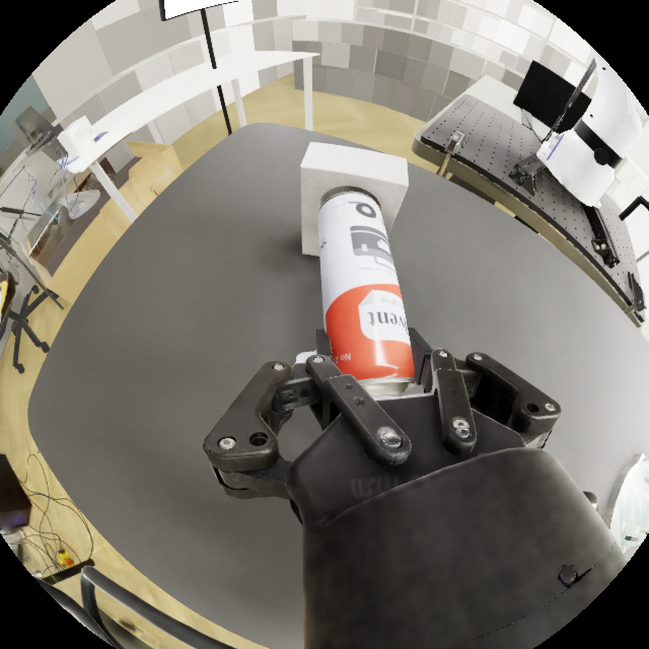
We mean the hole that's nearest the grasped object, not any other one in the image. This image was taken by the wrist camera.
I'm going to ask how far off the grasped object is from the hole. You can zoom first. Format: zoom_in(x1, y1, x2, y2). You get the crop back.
zoom_in(130, 130, 480, 480)
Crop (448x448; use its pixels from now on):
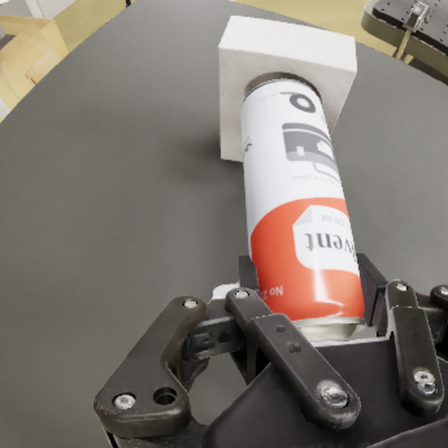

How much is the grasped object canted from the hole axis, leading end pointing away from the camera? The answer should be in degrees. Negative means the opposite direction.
4

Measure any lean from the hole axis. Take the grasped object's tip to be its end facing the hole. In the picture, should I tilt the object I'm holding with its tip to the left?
No

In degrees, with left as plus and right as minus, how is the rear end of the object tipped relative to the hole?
-12°

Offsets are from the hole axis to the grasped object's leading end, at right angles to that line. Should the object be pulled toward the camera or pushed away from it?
pushed

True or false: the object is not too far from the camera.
True
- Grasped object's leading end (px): (280, 108)
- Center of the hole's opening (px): (282, 101)
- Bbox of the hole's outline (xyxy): [242, 71, 322, 127]
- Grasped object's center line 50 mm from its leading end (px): (290, 168)
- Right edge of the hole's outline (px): (321, 108)
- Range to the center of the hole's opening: 23.6 cm
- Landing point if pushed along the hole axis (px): (282, 98)
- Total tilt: 13 degrees
